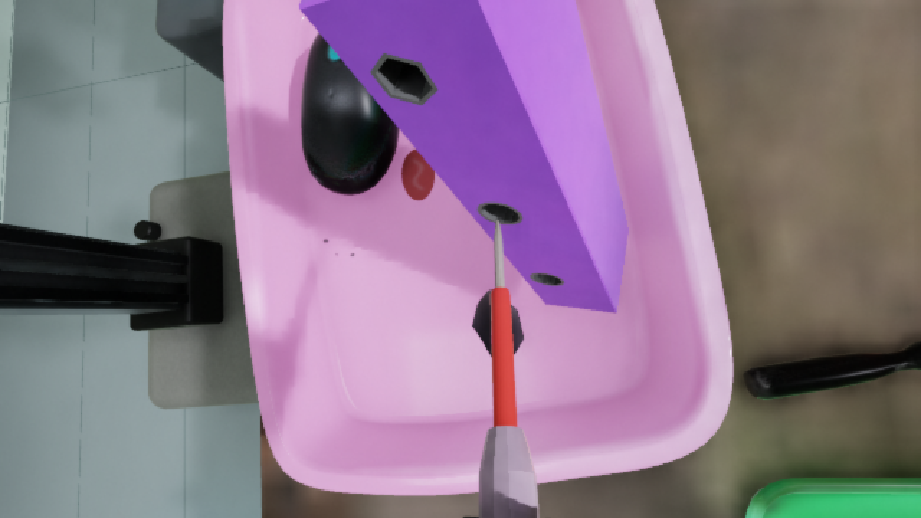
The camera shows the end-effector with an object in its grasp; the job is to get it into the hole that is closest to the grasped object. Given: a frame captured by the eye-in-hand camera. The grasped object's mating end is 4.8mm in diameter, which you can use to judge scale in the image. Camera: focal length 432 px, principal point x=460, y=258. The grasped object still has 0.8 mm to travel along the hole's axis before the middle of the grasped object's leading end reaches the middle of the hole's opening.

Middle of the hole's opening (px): x=499, y=214
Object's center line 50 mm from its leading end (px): x=504, y=410
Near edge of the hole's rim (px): x=502, y=205
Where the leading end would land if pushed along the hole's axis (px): x=498, y=218
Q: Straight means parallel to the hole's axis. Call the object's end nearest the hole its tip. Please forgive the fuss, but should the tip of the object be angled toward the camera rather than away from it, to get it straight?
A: Yes
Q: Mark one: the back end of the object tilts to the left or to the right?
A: right
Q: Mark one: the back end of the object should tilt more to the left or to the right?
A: left
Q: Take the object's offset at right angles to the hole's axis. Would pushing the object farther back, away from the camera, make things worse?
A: Yes
